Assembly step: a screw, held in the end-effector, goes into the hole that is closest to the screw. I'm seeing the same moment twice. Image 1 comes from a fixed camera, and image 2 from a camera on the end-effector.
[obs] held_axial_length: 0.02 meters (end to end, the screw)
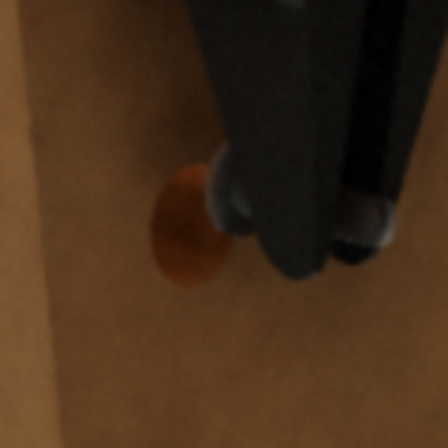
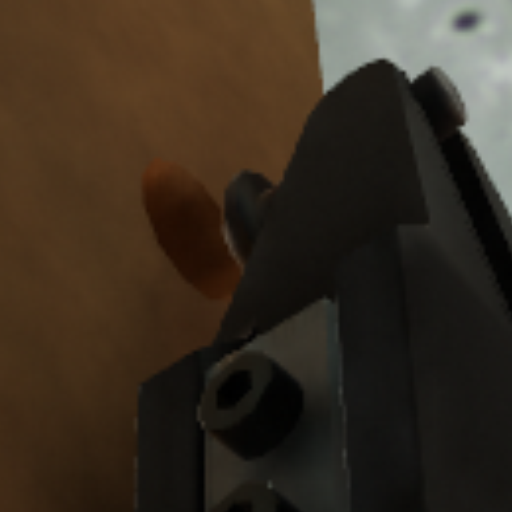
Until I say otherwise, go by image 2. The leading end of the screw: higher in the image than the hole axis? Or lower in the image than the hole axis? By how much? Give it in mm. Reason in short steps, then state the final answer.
Leading end at (246, 245), hole at (192, 229)
Gap along the axis ≈ 5.1 mm
Pushed straight in, it lands at (194, 279)
Its miss has a component of 42.4 px toward the bottom of the picture
Scale that way ≈ 13.54 px/mm
Offset = 42.4 / 13.54 = 3.1 mm
So: lower, 3.1 mm

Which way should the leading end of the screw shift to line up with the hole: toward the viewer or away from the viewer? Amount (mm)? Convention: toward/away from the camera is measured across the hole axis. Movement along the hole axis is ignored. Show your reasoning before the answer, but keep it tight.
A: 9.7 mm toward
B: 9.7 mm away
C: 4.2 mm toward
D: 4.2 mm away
Image 2: leading end at (246, 245), hole at (192, 229)
Image 1: leading end at (226, 183), hole at (193, 225)
Let g be the gap along the axis, d the offset away from image 2's camera, and s the offset downward in image 2
s ≈ 3.1 mm
In image 2 it looks 2.7 mm out along the axis: 0.89 g + 0.45 d = 2.7
In image 1 it looks -4.7 mm across the axis (down is positive): 0.98 d - 0.19 s = -4.7
Solving: g = 5.2 mm, d = -4.2 mm
So: D
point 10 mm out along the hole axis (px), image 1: (265, 245)
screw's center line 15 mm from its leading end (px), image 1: (336, 212)
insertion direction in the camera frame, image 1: [-0.70, -0.17, 0.69]
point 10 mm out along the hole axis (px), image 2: (295, 162)
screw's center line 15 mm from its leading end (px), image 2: (408, 141)
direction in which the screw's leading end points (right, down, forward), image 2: [-0.78, 0.53, 0.33]
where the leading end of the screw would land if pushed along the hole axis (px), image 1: (190, 174)

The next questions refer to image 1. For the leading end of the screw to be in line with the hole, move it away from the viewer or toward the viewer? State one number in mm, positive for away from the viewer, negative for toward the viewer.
2.3

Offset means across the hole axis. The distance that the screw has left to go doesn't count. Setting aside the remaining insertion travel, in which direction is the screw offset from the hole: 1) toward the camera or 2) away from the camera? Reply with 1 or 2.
1
